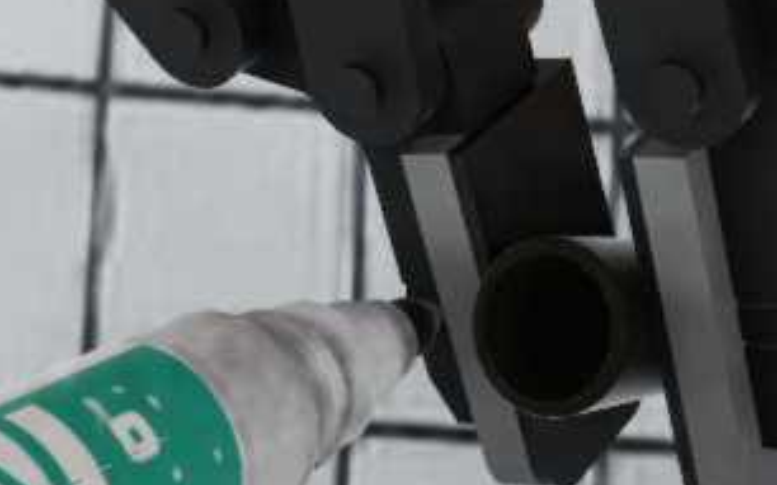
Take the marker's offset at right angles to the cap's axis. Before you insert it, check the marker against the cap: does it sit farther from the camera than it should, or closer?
Closer

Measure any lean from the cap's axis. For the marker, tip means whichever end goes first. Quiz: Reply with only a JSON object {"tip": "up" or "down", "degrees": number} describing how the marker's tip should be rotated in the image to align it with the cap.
{"tip": "down", "degrees": 12}

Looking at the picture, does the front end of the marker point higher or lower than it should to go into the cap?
higher

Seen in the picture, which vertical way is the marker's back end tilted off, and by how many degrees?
Down, 12°

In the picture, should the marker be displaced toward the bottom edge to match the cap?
Yes

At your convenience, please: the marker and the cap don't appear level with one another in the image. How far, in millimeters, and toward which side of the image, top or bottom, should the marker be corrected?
Toward the bottom, 2.1 mm
